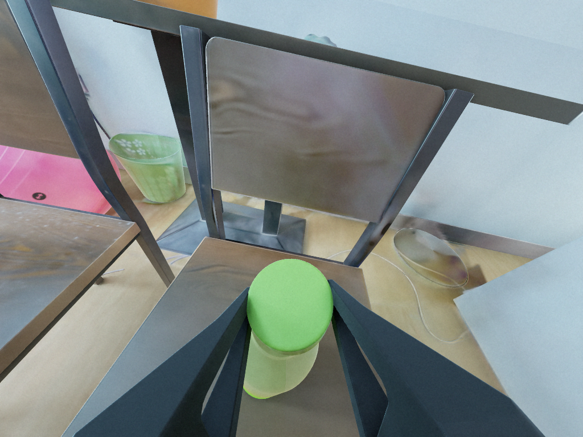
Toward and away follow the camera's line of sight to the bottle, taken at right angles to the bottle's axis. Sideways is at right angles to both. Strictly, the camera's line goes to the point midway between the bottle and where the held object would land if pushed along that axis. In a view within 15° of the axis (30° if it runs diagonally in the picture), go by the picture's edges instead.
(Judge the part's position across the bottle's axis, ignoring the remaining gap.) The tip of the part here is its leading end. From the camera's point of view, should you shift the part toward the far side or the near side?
The near side
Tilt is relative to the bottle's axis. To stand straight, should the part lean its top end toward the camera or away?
away
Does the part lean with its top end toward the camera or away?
toward
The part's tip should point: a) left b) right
a
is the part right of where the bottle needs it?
yes
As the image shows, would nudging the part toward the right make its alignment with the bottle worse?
Yes
